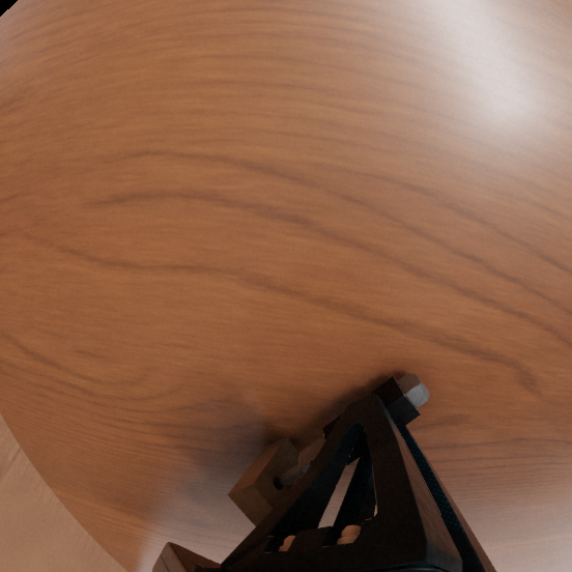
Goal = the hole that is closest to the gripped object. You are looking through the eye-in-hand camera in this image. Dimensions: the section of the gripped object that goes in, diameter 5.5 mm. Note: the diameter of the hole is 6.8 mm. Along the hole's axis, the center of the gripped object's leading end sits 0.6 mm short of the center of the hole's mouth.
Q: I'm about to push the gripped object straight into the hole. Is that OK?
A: No. Swing the gripped object's tail end 9 degrees toward the bottom of the picture and 7 degrees to the near side, pivoting on its leading end. Shift the gripped object 1.6 mm to the near side. Then guide it straight in.
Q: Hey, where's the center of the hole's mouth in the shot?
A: [278, 483]
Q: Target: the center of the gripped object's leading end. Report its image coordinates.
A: [281, 482]
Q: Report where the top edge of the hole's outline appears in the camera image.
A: [275, 476]
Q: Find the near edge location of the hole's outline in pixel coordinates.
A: [273, 485]
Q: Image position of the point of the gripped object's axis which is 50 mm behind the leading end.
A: [367, 423]
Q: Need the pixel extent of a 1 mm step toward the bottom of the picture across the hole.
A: 2.1
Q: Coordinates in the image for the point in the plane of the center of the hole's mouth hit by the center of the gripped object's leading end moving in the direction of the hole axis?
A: [280, 482]
